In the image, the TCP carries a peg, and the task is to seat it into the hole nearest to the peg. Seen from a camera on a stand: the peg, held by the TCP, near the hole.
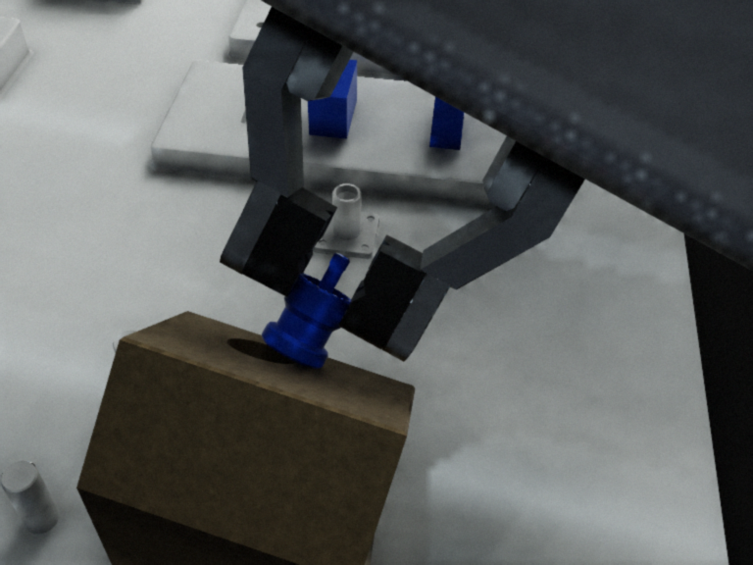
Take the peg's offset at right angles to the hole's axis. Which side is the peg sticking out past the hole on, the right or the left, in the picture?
right
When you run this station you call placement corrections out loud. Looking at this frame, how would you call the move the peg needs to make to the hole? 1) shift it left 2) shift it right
1
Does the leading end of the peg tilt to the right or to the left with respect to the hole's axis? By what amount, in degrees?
Left, 11 deg
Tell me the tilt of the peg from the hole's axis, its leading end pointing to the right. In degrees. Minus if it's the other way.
-11
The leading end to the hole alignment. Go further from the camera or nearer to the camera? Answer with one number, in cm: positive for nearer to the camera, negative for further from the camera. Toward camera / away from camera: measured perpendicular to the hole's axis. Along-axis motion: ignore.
0.0
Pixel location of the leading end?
(291, 352)
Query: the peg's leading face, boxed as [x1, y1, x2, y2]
[260, 334, 321, 369]
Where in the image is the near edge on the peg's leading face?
(289, 359)
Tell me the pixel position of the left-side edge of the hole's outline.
(227, 340)
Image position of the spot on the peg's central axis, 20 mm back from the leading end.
(339, 263)
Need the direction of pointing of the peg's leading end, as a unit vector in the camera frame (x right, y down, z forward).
[-0.48, 0.87, 0.08]
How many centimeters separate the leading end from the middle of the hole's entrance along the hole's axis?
0.2 cm
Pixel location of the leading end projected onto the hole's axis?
(264, 343)
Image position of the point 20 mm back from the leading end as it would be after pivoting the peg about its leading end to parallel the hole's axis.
(321, 256)
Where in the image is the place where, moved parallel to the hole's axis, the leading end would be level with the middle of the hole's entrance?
(288, 359)
